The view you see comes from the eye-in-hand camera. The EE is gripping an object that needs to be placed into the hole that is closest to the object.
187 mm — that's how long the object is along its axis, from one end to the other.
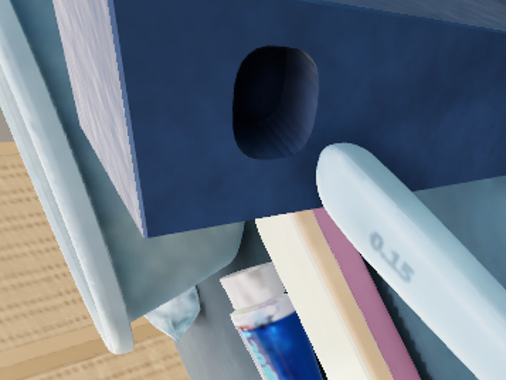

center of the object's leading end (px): [323, 155]
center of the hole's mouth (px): [277, 107]
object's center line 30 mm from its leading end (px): [438, 279]
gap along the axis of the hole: 4.3 mm
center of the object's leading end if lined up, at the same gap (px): [290, 122]
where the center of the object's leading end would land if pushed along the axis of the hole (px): [311, 141]

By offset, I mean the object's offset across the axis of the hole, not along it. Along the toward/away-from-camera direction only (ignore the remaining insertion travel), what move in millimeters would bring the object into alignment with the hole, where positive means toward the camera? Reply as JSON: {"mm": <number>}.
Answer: {"mm": 9.0}

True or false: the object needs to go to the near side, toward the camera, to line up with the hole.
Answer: True

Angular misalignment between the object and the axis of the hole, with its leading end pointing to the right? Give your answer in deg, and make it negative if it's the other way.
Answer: -1

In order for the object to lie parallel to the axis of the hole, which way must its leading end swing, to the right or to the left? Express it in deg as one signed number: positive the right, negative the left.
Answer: 1

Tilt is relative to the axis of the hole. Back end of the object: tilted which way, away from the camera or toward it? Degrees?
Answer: Away from the camera, 13°
